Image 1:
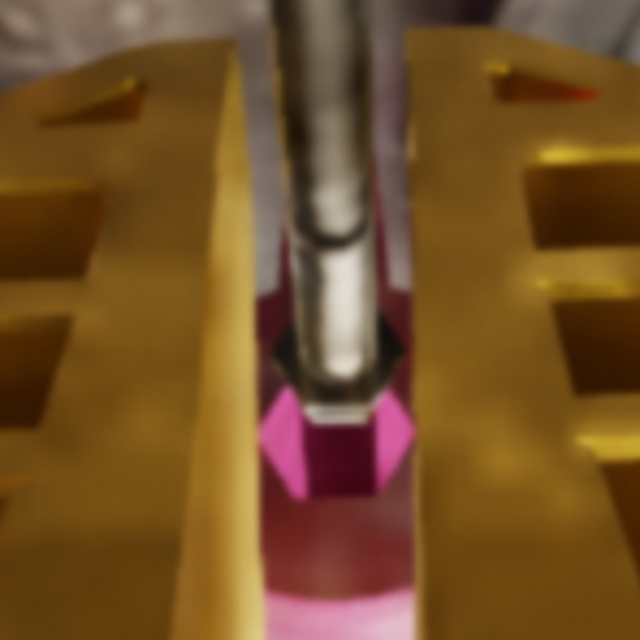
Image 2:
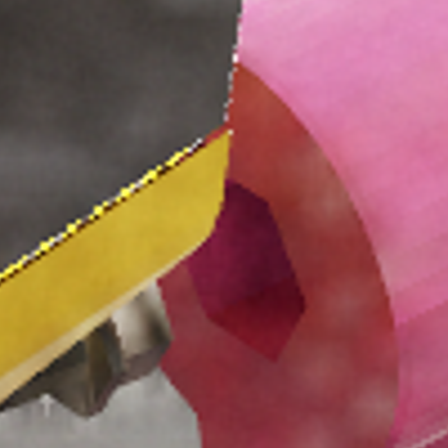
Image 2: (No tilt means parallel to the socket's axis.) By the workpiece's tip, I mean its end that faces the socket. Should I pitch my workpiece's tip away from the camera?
No.

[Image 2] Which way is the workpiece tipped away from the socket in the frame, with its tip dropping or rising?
dropping

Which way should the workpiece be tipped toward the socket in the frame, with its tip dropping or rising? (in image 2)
rising

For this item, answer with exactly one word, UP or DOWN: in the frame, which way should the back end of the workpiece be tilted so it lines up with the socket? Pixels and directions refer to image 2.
DOWN
